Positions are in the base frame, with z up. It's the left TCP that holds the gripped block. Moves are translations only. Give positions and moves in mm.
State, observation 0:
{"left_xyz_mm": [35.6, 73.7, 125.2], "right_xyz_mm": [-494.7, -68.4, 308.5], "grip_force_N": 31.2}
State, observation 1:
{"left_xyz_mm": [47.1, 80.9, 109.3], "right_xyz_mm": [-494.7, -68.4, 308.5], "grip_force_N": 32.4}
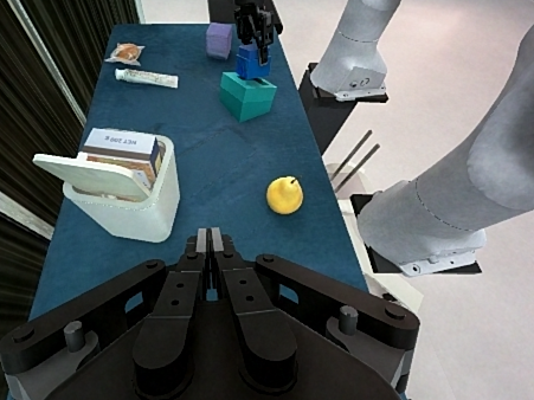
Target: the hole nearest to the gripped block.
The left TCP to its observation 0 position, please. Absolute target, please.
[35.6, 73.7, 125.2]

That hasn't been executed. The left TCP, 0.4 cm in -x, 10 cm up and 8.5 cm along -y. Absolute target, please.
[43.1, -4.1, 209.3]
